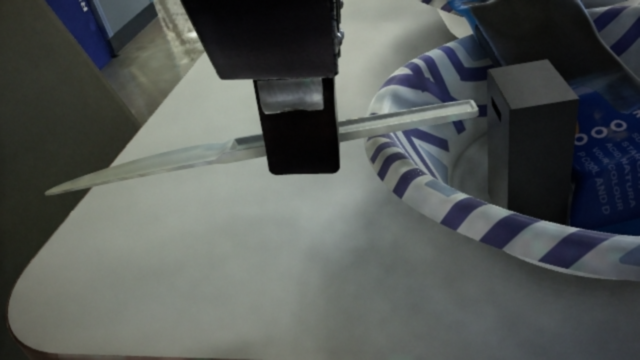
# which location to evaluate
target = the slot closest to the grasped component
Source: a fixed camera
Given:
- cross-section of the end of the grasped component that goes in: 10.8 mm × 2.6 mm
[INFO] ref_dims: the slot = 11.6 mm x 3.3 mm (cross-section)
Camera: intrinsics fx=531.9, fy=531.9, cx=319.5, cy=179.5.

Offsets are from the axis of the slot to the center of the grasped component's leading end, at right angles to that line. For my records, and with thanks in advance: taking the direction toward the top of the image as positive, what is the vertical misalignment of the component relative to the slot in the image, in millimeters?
+1.4 mm

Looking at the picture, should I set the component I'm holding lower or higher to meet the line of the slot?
lower

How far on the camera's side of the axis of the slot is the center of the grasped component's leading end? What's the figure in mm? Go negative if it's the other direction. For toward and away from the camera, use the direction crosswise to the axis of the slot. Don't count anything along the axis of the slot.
0.7

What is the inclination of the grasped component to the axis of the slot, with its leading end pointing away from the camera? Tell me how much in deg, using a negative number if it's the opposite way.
-1

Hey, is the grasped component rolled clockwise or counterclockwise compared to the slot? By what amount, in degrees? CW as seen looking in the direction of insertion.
9° counterclockwise

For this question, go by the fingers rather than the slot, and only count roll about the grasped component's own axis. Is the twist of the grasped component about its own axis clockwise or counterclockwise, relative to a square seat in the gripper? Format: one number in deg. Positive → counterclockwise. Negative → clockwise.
9

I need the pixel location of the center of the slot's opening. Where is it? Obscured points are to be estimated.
(496,109)

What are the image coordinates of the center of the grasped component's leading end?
(476,107)

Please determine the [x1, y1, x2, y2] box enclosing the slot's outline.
[491, 96, 501, 122]

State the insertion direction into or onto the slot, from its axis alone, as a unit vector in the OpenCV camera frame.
[0.98, -0.15, -0.12]

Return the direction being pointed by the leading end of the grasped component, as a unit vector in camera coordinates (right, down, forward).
[0.97, -0.17, -0.15]

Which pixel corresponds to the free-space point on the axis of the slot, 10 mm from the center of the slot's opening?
(462,114)

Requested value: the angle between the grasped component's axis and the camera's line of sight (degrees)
81

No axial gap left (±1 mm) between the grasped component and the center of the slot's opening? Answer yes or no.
no

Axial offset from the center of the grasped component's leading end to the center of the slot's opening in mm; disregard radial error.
5.9 mm

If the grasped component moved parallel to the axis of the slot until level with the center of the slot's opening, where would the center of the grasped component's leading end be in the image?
(496,104)

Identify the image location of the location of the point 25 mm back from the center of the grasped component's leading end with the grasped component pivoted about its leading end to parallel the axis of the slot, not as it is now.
(392,121)

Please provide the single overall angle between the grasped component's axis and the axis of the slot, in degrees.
2
